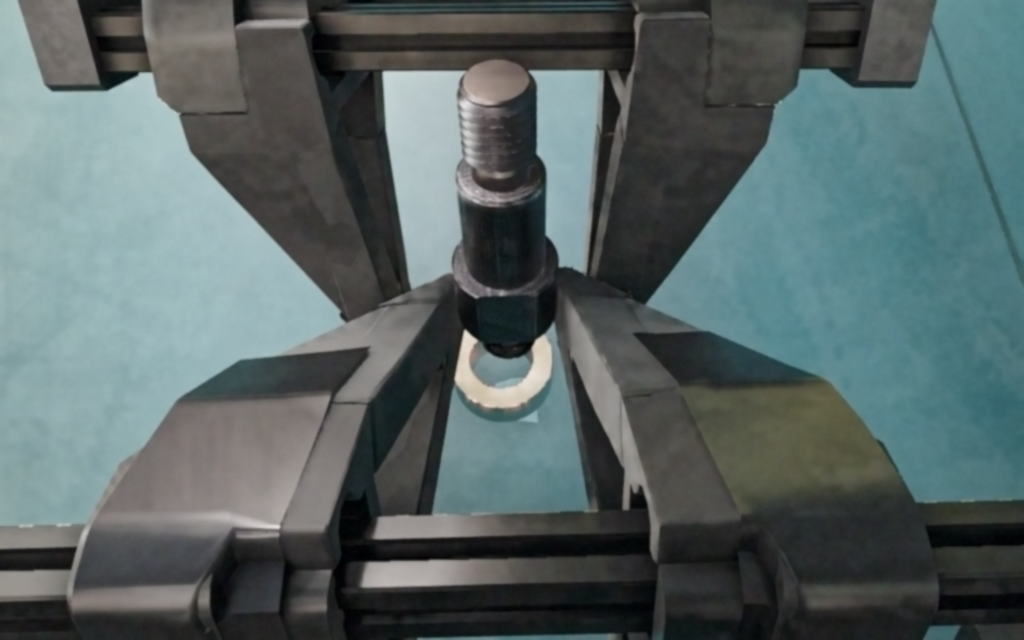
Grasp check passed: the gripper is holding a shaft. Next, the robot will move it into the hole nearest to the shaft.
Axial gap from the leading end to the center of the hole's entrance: 21.7 mm
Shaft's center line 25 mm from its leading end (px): [504, 264]
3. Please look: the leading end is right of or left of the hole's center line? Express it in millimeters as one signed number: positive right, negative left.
+1.9
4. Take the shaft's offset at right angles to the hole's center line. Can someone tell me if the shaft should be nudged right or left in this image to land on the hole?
It should be nudged left.
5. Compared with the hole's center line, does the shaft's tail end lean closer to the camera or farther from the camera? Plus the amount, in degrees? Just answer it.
8° farther
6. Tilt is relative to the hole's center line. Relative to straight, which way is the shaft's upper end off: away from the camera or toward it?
Its upper end is off away from the camera.
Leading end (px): [508, 339]
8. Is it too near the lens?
Yes
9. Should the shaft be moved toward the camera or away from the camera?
away from the camera
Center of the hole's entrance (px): [501, 359]
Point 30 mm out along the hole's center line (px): [494, 299]
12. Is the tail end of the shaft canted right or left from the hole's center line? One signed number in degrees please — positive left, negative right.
-1
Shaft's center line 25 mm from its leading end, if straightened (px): [502, 280]
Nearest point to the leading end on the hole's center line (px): [496, 317]
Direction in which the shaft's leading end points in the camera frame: [0.02, 0.58, 0.81]
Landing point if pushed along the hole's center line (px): [511, 379]
